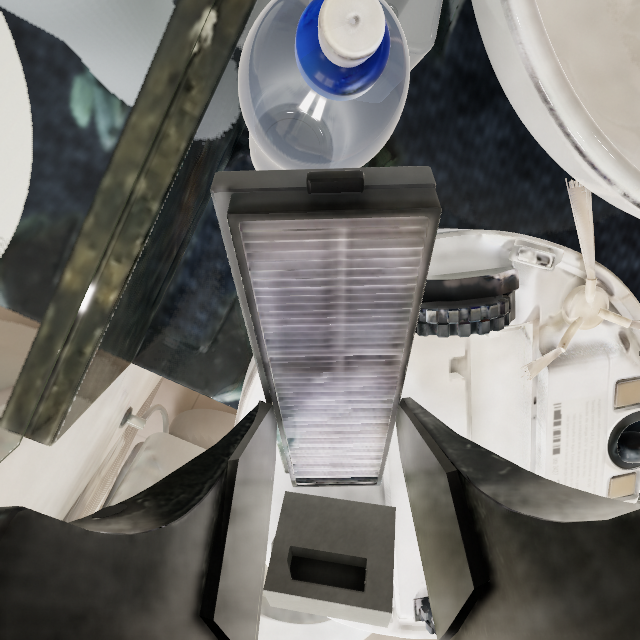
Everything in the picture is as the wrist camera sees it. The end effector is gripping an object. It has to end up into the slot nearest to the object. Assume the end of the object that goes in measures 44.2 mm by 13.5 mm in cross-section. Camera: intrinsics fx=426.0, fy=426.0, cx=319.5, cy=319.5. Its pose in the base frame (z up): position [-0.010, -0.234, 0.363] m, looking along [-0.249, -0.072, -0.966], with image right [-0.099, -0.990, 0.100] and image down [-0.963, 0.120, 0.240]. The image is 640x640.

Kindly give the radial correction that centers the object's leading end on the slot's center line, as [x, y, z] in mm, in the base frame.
[-5.0, 7.0, 8.7]
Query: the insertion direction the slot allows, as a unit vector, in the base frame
[-0.87, 0.00, -0.50]
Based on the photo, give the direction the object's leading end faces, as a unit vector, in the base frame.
[-0.82, -0.01, -0.58]
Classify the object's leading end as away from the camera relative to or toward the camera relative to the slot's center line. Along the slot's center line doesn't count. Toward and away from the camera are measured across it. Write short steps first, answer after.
Leading end at [331, 473], slot at [325, 567]
Gap along the axis ≈ 103.1 mm
Pushed straight in, it lands at [334, 548]
Its miss has a component of 18.8 px away from the camera
Scale that way ≈ 1.76 px/mm
Offset = 18.8 / 1.76 = 10.7 mm
So: Away
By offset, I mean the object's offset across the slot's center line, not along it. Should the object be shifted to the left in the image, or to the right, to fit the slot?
It should be shifted to the left.
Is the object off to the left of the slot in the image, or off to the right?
It's off to the right.
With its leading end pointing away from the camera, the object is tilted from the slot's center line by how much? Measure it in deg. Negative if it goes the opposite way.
5
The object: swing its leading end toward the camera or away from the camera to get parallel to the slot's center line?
Toward
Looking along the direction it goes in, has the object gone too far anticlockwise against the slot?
Yes
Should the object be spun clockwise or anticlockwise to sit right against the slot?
clockwise
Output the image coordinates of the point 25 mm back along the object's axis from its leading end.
[331, 450]
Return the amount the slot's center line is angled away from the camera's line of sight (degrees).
15
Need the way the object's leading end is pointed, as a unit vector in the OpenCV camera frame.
[0.03, 0.65, 0.76]
